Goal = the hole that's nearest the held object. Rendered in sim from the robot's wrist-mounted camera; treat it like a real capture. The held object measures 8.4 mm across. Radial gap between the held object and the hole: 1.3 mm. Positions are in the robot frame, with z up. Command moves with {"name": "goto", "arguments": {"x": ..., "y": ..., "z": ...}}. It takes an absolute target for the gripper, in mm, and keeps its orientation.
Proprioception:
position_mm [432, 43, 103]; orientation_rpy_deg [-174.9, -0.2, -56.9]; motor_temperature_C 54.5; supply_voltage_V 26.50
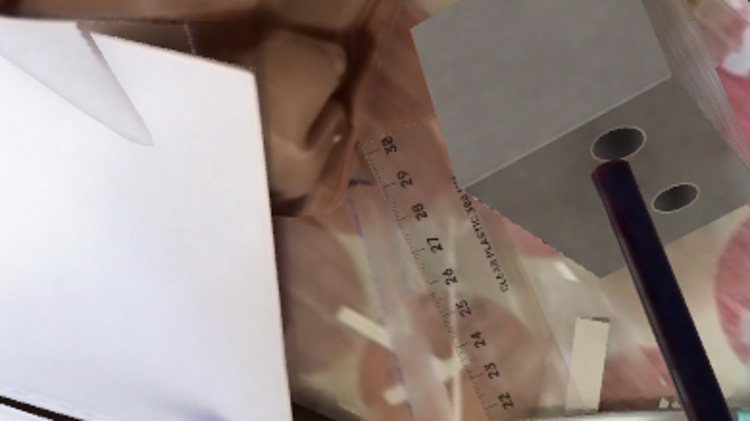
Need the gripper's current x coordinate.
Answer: 432
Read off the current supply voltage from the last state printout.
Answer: 26.50 V
